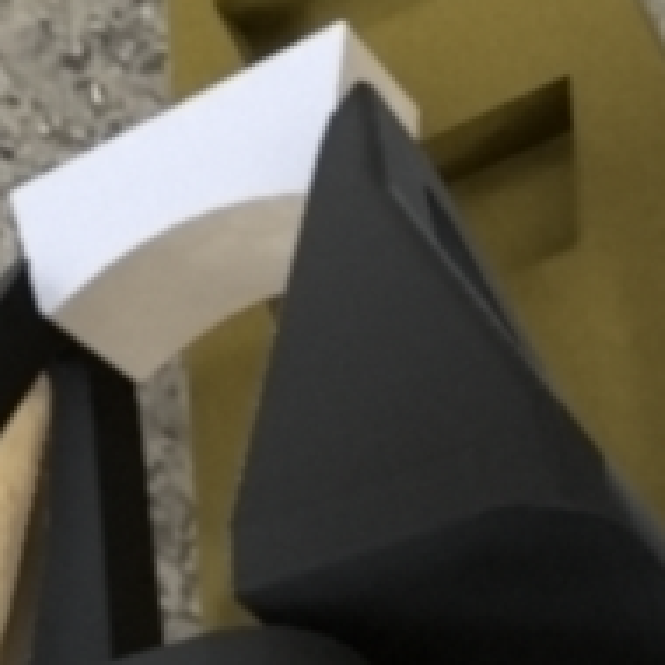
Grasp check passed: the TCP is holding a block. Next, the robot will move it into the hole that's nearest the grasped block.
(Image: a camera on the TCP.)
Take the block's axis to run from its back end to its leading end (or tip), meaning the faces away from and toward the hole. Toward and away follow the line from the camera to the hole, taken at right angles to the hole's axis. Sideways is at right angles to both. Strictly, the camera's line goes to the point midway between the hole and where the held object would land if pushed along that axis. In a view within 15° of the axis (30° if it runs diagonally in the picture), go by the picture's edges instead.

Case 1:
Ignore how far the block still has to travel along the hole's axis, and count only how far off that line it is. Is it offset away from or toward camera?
Toward
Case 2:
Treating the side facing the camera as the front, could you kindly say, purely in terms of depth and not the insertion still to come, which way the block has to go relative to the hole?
Toward the back
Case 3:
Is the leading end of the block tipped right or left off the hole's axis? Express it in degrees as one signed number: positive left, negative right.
-1
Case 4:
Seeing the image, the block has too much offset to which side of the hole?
The left
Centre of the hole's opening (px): (410, 225)
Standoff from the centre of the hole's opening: 19 mm
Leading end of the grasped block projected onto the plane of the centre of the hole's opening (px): (336, 328)
